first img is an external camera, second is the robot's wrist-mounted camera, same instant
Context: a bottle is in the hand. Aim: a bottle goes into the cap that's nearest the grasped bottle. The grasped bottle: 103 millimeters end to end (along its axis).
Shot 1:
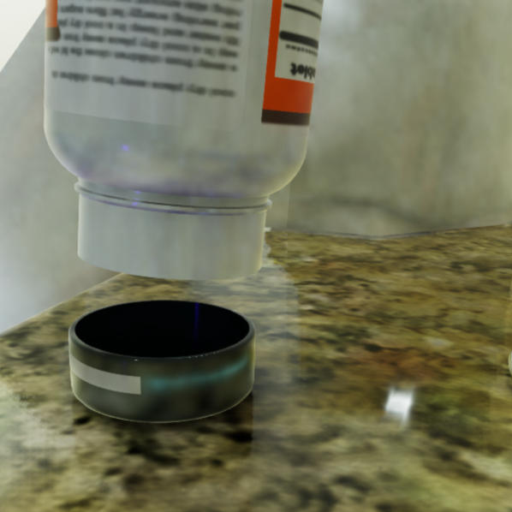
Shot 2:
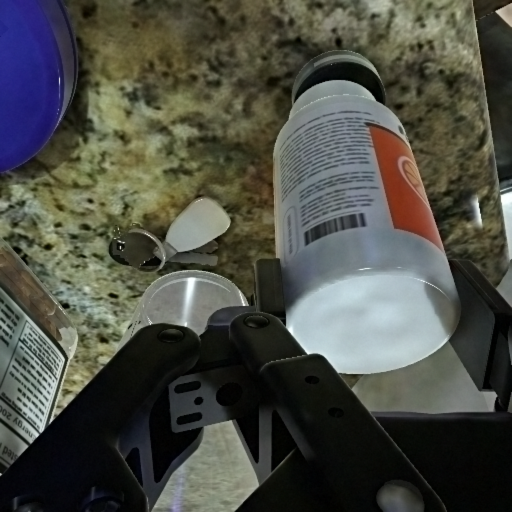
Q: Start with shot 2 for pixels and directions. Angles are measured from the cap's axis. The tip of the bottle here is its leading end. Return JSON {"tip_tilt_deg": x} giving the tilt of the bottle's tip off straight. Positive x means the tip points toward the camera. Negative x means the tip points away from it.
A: {"tip_tilt_deg": 4}
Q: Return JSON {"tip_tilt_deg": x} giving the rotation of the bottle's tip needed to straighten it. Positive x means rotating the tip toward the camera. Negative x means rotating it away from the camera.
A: {"tip_tilt_deg": -4}
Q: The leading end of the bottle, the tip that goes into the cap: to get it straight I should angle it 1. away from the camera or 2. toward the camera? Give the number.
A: 1
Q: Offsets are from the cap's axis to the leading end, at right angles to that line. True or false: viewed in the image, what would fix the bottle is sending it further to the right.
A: True
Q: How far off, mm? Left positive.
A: 3.8 mm
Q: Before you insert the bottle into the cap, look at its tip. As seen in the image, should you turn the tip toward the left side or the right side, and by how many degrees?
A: The left side, 2 degrees
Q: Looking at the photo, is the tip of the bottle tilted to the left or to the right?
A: To the right.
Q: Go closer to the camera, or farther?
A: Farther.
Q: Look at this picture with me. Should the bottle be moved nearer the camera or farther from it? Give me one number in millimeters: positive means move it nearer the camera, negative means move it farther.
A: -3.2 mm
